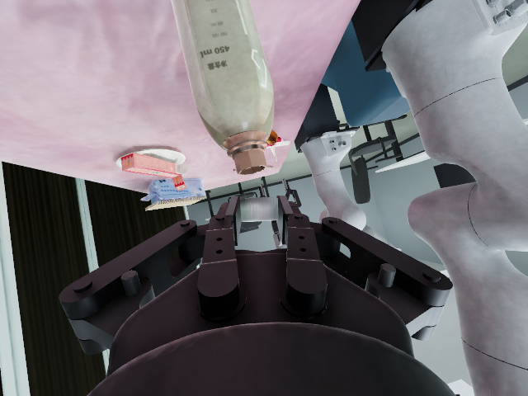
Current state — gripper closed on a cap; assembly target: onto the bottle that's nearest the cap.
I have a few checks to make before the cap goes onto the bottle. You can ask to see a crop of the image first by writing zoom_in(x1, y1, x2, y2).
zoom_in(200, 150, 300, 250)
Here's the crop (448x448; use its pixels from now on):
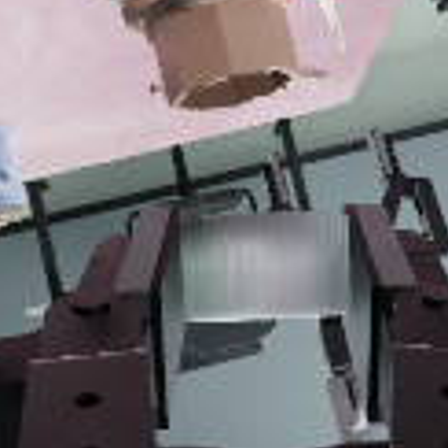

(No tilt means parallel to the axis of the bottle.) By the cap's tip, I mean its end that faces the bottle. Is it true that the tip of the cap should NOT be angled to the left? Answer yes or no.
no

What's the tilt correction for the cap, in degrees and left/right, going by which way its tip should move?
12° left

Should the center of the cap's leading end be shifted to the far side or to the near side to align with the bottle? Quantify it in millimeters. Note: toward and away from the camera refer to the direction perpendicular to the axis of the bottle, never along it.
Can't tell exactly from this view: somewhere between 7 mm to the near side and 5 mm to the far side. I'd look again from closer, or from another side.
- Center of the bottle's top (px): [235, 91]
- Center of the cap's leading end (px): [265, 220]
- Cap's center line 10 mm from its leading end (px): [267, 279]
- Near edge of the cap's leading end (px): [262, 211]
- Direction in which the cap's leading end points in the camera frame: [-0.04, -0.99, 0.10]
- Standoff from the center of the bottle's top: 23 mm
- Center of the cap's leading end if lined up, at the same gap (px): [267, 219]
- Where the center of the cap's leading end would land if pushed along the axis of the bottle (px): [233, 92]
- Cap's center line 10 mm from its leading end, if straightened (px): [279, 277]
